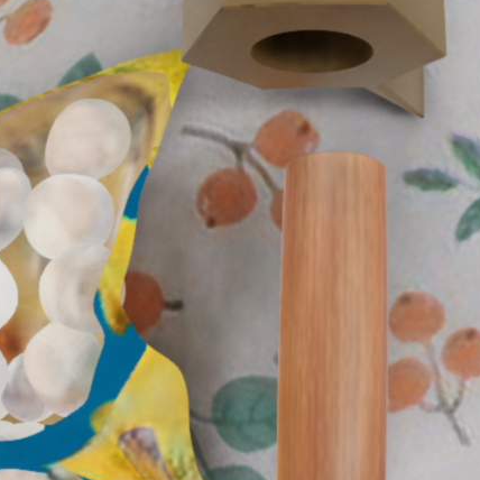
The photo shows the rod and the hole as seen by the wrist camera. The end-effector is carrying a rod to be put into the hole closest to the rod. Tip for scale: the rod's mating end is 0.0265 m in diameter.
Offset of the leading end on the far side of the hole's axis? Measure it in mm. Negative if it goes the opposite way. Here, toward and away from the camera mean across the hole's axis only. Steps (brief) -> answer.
Leading end at (335, 170), hole at (312, 53)
Gap along the axis ≈ 32.9 mm
Pushed straight in, it lands at (335, 56)
Its miss has a component of 3.4 px farther from the camera
Scale that way ≈ 1.35 px/mm
Offset = 3.4 / 1.35 = 2.5 mm
Answer: 2.5
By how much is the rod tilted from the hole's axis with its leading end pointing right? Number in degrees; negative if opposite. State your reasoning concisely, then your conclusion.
Leading end at (335, 170)
50 mm back along its center line: (334, 360)
If it were straight, that would be at (335, 358)
The difference has a component of 1.5 px left
At about 3.9 px/mm, that's 1.5 / 3.9 = 0.4 mm
Its back end leans asin(0.4 / 50) = 0° that way
Answer: 0
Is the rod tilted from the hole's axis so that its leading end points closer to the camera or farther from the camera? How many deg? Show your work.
If it were straight, the rod would be seen about 79° from end-on
It's seen about 67° from end-on
Its back end leans 79 - 67 = 12° closer to the camera, so its leading end points farther from the camera
Answer: Farther, 12°
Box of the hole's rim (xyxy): [250, 29, 373, 72]
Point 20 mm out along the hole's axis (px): (312, 121)
